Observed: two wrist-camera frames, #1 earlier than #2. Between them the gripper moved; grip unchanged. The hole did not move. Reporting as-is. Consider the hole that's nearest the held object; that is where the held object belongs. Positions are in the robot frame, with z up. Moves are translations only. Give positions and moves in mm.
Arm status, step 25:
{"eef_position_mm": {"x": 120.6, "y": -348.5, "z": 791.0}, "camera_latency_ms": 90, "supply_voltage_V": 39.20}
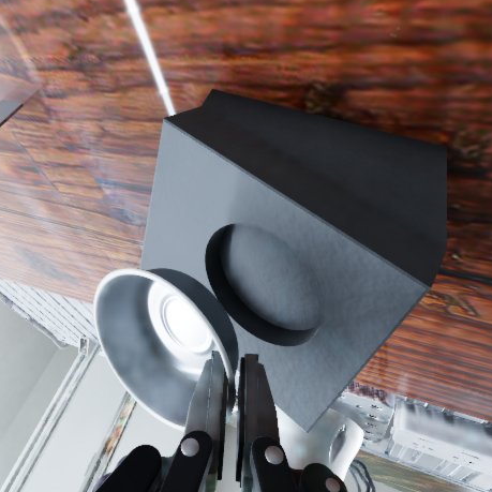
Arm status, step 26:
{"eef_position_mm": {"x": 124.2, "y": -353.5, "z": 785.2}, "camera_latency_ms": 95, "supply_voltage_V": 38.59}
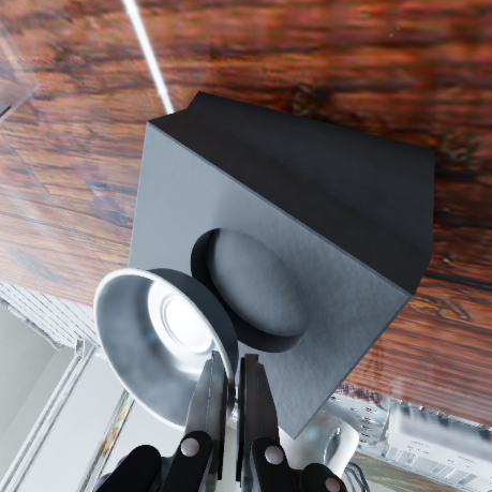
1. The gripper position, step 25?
{"x": 120.6, "y": -348.5, "z": 791.0}

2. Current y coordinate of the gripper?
-353.5 mm
